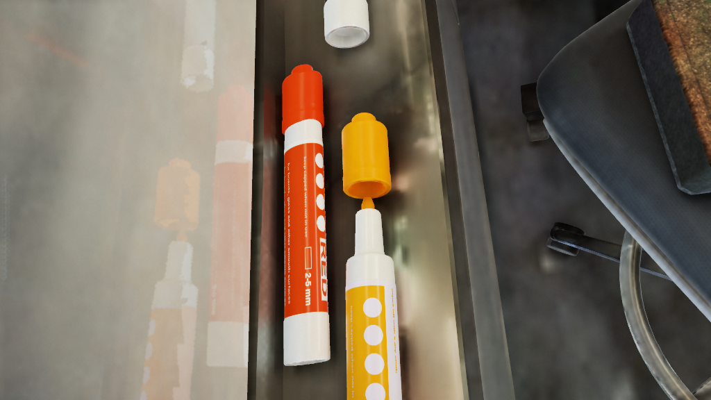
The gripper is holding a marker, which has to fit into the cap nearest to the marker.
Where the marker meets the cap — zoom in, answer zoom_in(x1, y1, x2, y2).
zoom_in(280, 170, 420, 310)
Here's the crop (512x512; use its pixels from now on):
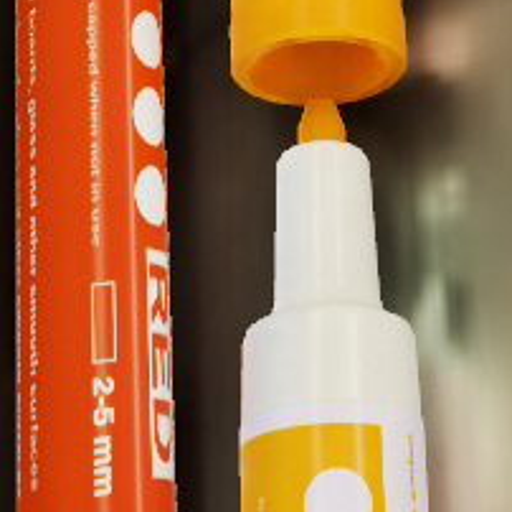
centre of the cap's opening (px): (319, 71)
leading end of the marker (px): (320, 101)
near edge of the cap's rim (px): (318, 42)
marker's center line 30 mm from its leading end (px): (331, 383)
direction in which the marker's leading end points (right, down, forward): [-0.02, -0.90, 0.44]
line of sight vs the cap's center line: 66 deg
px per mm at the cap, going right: 9.8
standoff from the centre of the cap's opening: 1.8 mm
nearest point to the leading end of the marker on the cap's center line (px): (320, 88)
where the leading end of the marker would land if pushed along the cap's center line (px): (319, 85)
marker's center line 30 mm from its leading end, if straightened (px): (334, 388)

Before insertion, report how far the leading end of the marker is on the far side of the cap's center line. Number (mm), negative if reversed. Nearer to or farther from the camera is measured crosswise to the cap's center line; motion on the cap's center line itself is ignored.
3.4

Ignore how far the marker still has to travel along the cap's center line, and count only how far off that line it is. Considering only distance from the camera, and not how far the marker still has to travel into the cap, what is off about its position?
It is too far from the camera

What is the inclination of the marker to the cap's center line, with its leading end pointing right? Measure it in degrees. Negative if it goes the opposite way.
1

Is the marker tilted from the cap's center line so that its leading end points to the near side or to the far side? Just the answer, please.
far side

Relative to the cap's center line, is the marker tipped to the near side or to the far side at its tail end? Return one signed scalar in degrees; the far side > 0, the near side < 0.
-3
